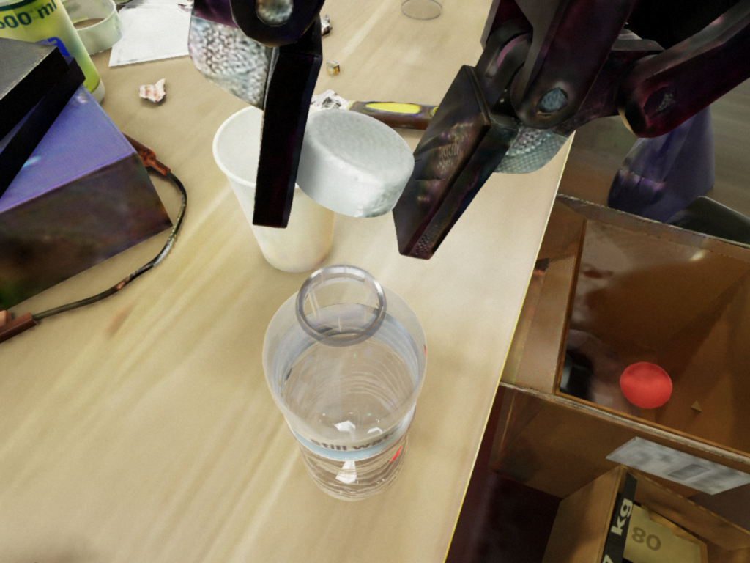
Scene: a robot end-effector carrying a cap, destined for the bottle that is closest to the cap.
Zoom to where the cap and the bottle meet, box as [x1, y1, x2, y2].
[240, 30, 530, 320]
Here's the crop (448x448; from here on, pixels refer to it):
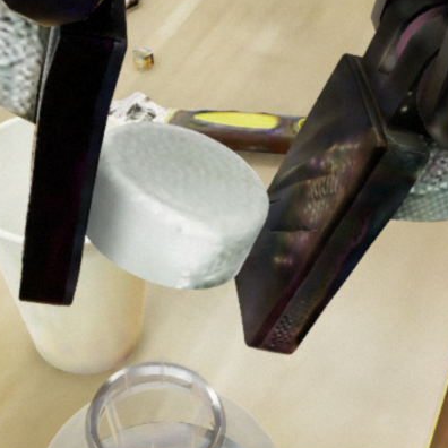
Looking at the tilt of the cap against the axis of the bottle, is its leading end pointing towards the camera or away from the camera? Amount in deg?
Towards, 9°
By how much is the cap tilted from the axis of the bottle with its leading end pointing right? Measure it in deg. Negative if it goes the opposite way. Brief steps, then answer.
Leading end at (163, 230)
10 mm back along its center line: (183, 173)
If it were straight, that would be at (161, 177)
The difference has a component of 22.3 px right
At about 7.15 px/mm, that's 22.3 / 7.15 = 3.1 mm
Its tail end leans asin(3.1 / 10) = 18° that way, so its leading end points left
Answer: -18
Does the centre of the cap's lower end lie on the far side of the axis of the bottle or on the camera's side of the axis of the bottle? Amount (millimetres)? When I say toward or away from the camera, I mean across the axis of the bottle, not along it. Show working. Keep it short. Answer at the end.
Leading end at (163, 230), bottle at (157, 399)
Gap along the axis ≈ 44.1 mm
Pushed straight on, it lands at (169, 394)
Its miss has a component of 4.8 px away from the camera
Scale that way ≈ 4.2 px/mm
Offset = 4.8 / 4.2 = 1.1 mm
Answer: Far side, 1.1 mm
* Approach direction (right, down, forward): [-0.02, 0.56, 0.83]
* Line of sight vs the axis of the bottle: 33°
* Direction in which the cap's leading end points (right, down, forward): [-0.32, 0.66, 0.68]
